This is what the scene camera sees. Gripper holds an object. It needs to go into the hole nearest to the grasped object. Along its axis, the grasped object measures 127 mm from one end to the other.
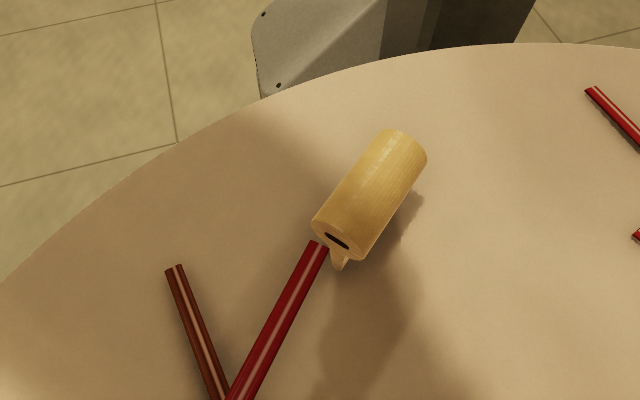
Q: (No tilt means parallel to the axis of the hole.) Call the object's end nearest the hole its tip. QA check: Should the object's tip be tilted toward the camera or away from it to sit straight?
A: The tip should be tilted 4.3° toward the camera.

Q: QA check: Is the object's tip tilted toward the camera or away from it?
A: The tip is tilted 4.3° away from the camera.

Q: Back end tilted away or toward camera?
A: toward

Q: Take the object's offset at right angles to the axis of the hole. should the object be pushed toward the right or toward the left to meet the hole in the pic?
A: toward the right

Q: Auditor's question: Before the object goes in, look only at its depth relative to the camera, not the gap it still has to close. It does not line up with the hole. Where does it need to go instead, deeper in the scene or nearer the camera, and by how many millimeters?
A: Deeper in the scene, 2.0 mm

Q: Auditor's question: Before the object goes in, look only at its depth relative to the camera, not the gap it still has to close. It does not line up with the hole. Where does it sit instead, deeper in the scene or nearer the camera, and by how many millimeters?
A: Nearer the camera, 2.0 mm

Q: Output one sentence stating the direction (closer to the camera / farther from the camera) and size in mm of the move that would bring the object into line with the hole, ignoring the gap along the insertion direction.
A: Move it 2.0 mm farther from the camera.

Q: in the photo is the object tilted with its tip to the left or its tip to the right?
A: left
